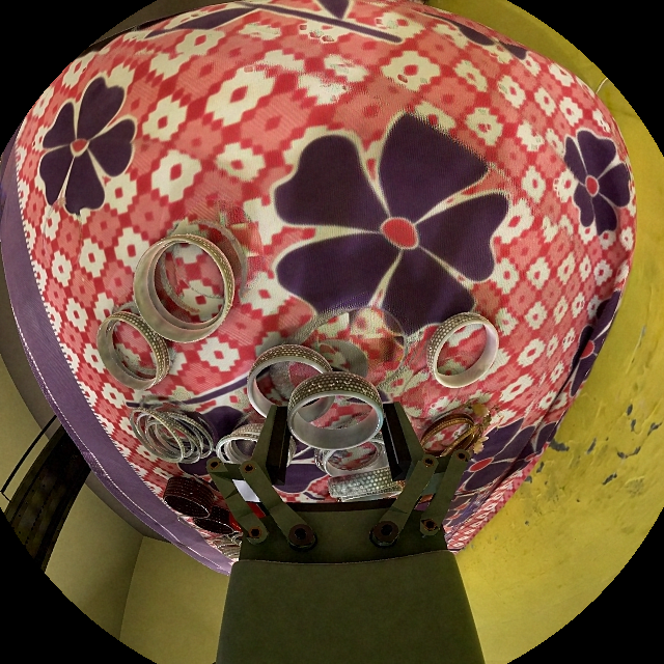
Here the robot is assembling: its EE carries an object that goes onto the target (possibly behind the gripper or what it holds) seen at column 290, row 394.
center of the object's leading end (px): (334, 404)
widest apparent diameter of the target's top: 89 px
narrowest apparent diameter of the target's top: 68 px
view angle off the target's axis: 40 degrees
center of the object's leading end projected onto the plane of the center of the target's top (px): (334, 399)

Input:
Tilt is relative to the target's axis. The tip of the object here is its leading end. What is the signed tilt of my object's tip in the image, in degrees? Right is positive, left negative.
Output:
3°

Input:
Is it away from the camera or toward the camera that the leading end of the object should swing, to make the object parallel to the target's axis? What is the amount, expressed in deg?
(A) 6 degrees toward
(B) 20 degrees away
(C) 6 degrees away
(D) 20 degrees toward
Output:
C

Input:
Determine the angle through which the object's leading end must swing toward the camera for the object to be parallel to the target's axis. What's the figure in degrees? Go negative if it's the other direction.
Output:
-6

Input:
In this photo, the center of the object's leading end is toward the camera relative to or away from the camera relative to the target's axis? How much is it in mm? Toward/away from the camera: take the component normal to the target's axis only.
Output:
away, 5.9 mm

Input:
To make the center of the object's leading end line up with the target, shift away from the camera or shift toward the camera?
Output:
toward
